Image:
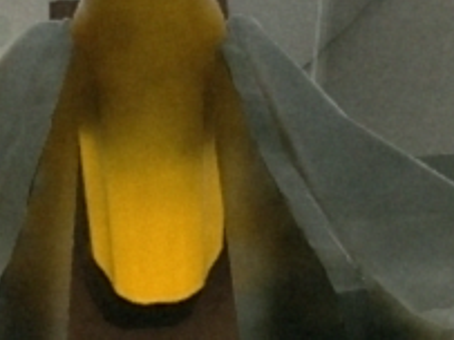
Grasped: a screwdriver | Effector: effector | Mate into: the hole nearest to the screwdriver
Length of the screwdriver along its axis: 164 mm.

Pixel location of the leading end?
[158, 250]

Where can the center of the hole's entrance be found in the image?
[146, 263]

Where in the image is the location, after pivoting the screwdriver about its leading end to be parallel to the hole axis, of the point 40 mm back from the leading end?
[149, 118]

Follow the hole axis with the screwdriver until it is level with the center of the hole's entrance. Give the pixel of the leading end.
[158, 261]

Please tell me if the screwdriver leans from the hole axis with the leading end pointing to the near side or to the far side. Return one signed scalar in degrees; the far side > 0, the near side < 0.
-9

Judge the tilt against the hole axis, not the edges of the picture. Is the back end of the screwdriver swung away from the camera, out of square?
Yes
